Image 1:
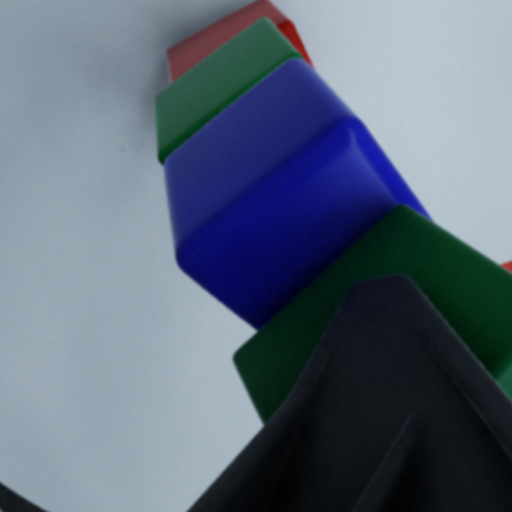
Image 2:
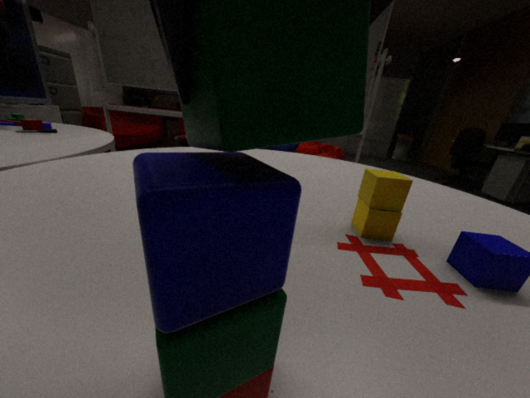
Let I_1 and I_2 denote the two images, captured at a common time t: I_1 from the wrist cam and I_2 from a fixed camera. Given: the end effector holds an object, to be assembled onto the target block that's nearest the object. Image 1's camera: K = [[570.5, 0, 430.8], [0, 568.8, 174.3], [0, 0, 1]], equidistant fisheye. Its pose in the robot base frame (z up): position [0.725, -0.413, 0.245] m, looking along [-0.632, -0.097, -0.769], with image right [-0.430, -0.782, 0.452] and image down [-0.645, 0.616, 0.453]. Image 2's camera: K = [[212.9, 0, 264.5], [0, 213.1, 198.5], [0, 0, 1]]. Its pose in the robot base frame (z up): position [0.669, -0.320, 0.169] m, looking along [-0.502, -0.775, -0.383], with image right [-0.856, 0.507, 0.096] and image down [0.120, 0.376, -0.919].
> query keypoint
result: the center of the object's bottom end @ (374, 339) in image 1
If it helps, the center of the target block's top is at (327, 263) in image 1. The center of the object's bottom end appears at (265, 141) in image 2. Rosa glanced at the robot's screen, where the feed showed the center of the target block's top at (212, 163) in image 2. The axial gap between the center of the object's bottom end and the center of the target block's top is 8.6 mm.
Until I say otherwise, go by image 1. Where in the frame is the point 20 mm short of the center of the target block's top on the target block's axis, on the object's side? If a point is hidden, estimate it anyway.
(360, 322)

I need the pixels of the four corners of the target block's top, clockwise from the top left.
(179, 267), (356, 126), (452, 257), (308, 368)

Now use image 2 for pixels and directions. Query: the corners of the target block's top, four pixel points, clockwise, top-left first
(136, 151), (243, 150), (301, 177), (143, 192)

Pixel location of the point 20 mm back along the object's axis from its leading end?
(261, 83)

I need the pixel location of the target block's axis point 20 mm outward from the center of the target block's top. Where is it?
(212, 103)

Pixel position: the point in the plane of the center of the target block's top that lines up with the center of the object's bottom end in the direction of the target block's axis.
(263, 163)

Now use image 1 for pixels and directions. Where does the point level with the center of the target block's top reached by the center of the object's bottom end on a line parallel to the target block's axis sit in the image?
(361, 316)

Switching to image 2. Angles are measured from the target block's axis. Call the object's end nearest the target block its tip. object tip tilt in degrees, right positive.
10

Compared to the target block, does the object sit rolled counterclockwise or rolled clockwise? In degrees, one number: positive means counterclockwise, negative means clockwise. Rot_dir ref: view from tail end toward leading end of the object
-1

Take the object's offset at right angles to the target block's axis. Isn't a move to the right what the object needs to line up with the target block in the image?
No

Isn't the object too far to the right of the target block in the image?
Yes

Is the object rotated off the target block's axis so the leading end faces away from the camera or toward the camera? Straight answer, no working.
Toward

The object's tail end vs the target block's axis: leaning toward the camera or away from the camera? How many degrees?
Away, 6 degrees

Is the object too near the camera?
No

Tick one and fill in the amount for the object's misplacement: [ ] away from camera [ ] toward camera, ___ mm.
Away from camera, 5.1 mm

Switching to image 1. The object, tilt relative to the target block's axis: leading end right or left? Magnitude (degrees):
Left, 7 degrees

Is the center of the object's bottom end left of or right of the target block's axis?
Right
